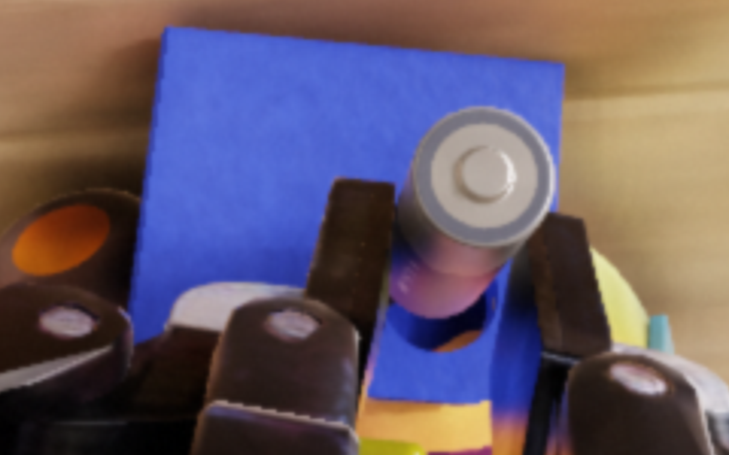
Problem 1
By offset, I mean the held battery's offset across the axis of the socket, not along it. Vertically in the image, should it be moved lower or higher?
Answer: Lower

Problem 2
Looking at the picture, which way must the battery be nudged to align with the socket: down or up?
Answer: Down

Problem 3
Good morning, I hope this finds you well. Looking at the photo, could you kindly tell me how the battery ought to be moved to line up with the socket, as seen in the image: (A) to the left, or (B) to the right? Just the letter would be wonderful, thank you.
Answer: B

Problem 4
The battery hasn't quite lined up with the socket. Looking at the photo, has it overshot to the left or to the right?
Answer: It has overshot to the left.
